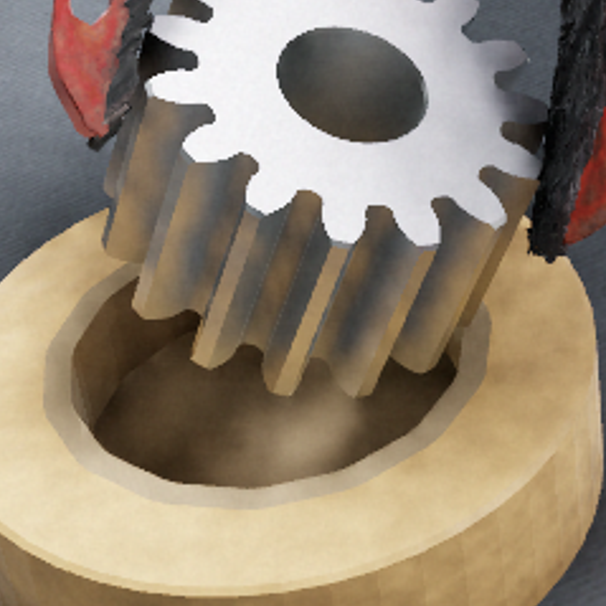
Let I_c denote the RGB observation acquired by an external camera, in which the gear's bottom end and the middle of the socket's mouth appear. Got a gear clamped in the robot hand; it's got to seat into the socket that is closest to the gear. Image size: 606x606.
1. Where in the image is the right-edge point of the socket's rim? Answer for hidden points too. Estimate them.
(462, 315)

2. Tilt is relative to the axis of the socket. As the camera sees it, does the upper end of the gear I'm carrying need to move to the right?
No

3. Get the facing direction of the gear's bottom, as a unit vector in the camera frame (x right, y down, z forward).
[-0.29, 0.63, 0.72]

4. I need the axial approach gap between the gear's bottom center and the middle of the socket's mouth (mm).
11.7

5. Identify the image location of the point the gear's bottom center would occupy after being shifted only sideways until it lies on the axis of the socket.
(252, 266)

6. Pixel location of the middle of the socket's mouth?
(266, 349)

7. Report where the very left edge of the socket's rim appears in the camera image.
(68, 383)

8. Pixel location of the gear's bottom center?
(293, 239)

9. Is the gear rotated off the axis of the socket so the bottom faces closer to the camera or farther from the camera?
farther

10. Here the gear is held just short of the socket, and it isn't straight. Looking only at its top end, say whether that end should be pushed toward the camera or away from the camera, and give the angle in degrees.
Away from the camera, 16°

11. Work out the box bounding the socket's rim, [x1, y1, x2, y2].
[71, 227, 463, 486]

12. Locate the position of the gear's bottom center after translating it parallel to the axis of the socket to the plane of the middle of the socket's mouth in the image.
(306, 321)

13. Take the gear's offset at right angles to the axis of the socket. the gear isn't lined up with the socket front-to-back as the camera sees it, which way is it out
back, away from the camera

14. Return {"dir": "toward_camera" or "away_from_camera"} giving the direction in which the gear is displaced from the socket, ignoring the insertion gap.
{"dir": "away_from_camera"}
